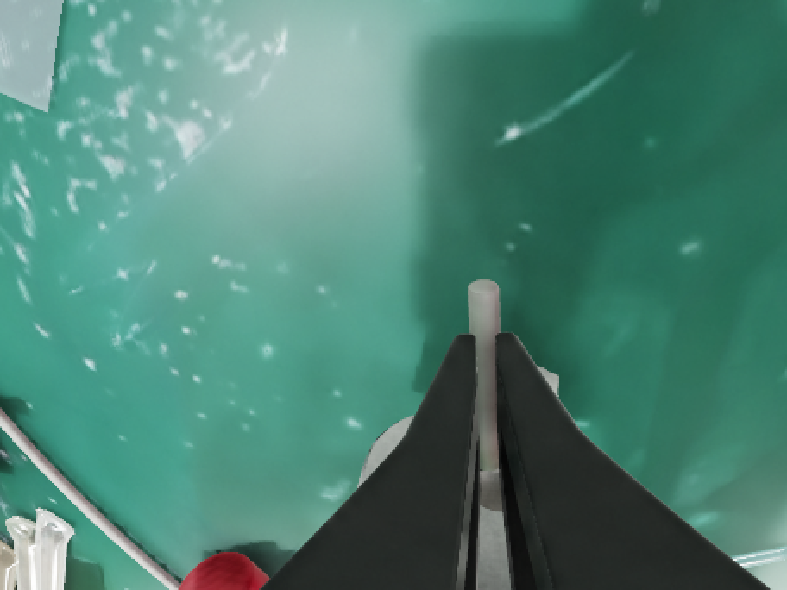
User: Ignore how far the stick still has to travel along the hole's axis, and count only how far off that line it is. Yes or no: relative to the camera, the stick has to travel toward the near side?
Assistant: No

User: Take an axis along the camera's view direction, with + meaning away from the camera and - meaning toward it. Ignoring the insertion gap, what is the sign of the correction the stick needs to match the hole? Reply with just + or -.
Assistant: +

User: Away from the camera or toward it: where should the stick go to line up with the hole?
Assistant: Away from it

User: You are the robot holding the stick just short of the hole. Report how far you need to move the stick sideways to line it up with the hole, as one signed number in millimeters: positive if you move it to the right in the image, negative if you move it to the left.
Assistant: +2.9 mm

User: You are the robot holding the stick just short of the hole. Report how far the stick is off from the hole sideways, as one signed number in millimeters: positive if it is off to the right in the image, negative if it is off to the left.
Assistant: -2.9 mm

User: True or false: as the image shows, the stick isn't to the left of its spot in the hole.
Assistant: False

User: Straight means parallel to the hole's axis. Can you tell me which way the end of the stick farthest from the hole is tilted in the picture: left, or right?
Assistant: Left

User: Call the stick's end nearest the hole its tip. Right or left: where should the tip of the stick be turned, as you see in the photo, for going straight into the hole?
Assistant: left
